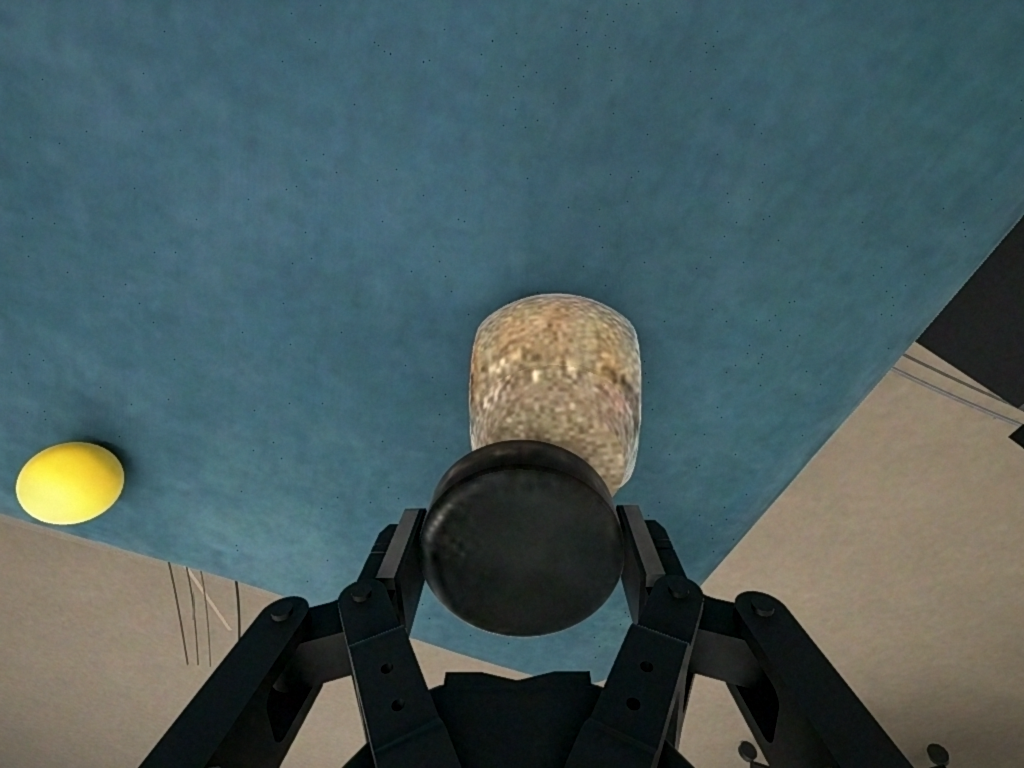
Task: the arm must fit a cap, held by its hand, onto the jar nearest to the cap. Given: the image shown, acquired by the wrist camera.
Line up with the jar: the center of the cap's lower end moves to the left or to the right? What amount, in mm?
10.1 mm right
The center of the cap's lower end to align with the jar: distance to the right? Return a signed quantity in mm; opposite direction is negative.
10.1
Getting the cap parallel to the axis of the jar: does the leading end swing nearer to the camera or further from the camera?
Nearer
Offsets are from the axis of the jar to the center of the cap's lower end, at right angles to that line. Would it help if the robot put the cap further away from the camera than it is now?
No
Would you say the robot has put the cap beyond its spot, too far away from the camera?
Yes
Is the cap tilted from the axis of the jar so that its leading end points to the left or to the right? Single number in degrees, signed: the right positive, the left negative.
-3
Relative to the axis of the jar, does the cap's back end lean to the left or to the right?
Right
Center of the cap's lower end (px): (521,523)
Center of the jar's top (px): (552,467)
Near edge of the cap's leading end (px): (524,439)
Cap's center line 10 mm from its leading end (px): (521,541)
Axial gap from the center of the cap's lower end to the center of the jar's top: 22.2 mm
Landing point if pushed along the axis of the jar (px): (525,482)
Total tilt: 10°
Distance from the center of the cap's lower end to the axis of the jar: 12.9 mm
